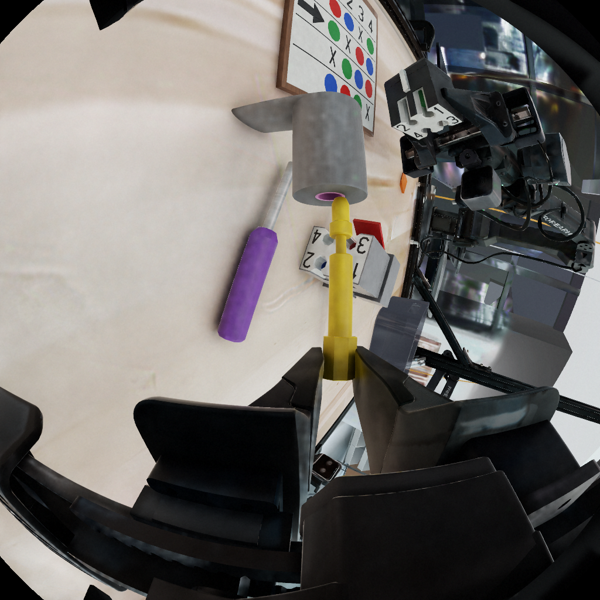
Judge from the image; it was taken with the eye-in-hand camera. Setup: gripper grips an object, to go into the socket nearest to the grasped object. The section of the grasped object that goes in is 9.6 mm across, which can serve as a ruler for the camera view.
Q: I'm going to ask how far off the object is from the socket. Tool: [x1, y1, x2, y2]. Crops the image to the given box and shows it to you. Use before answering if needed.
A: [300, 150, 420, 270]
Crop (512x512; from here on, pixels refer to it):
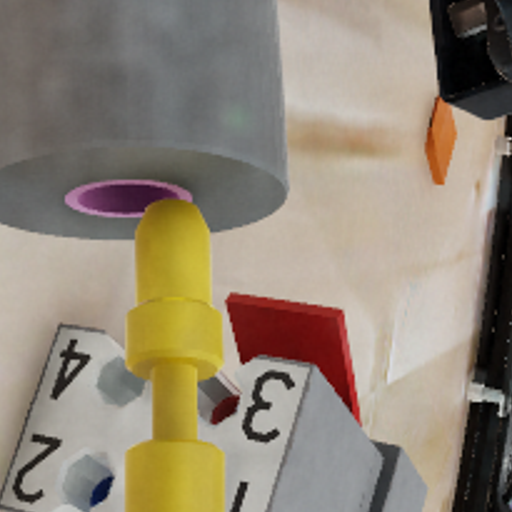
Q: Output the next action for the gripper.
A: Tilt the object's rear end 9.3 degrees to the far side, pivoting on its leading end. Move the object 4 mm left and 3 mm to the far side. Then guide it straight in.
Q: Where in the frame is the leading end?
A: (172, 208)
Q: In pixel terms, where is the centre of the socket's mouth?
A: (128, 199)
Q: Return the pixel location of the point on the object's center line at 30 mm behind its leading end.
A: (174, 496)
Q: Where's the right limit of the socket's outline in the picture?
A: (179, 198)
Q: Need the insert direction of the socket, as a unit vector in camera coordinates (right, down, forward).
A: [0.00, -1.00, -0.07]
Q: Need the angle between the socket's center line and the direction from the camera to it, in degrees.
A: 72.6 degrees
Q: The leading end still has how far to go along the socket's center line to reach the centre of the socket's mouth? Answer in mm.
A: 2 mm
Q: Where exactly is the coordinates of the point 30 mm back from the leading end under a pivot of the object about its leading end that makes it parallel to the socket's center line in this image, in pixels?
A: (177, 502)
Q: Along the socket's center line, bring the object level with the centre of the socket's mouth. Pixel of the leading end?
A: (171, 189)
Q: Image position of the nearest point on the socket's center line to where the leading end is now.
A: (129, 218)
